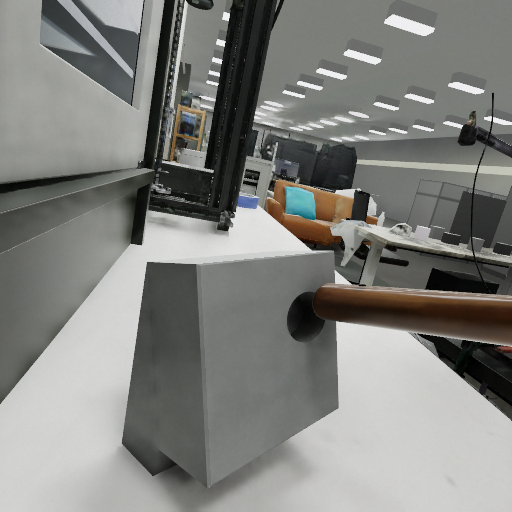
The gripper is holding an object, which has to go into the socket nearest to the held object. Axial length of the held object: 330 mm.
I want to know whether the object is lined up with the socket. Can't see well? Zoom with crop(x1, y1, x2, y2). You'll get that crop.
crop(212, 90, 512, 390)
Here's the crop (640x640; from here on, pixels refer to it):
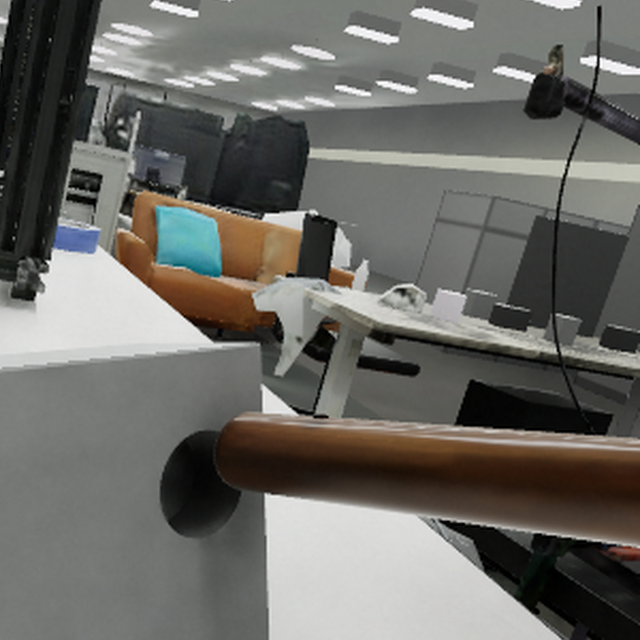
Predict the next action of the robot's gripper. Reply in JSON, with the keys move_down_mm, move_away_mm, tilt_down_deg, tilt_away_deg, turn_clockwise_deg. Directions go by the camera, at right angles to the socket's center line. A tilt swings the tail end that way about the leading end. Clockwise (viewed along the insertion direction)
{"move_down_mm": 6.3, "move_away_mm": -4.1, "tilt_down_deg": 1, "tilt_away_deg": -3, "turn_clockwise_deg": 0}
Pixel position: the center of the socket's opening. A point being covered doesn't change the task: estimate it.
x=204, y=484
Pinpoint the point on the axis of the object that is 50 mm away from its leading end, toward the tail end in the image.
x=587, y=488
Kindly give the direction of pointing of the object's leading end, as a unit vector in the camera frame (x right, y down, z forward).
[-0.73, -0.01, 0.69]
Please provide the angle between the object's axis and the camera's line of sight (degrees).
57°
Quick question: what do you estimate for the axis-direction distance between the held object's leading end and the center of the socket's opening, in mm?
2.3 mm
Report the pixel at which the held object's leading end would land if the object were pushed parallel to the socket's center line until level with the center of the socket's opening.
x=223, y=448
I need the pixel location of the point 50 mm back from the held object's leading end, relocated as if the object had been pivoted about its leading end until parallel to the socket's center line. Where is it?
x=580, y=491
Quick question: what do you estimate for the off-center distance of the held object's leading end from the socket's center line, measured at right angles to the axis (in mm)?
7.5 mm
